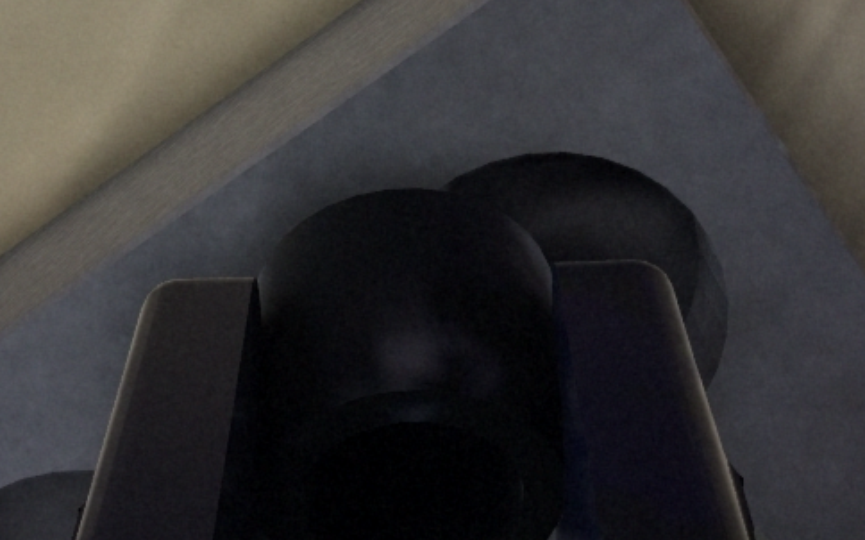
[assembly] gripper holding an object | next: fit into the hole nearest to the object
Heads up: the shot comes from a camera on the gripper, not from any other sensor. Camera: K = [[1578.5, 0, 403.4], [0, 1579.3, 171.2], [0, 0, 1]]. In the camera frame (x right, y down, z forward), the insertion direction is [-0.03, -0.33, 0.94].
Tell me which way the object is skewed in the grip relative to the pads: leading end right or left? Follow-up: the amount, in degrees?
0.4 deg left
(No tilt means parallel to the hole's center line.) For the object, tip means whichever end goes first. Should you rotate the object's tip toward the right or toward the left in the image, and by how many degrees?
Toward the left, 2.9°
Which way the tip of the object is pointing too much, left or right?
It points too much to the right.
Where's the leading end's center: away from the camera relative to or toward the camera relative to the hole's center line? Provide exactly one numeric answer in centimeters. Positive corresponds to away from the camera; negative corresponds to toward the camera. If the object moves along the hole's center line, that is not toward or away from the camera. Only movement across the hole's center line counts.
-0.49
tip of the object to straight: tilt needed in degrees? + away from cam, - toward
+17.7°
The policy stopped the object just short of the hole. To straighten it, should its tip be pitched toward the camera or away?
Its tip should be pitched away from the camera.
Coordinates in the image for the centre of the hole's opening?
(544, 326)
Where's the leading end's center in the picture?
(404, 306)
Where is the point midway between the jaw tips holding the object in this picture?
(408, 419)
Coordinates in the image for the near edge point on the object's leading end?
(378, 188)
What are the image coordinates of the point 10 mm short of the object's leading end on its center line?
(408, 413)
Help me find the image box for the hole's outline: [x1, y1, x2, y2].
[360, 152, 726, 488]
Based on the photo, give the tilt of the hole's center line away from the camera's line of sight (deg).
25.5
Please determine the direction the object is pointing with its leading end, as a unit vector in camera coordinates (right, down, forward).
[-0.02, -0.60, 0.80]
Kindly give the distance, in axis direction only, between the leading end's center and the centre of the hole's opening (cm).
0.36
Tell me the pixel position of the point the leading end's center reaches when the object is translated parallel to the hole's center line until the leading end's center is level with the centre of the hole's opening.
(403, 285)
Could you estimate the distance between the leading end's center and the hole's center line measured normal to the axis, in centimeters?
1.06
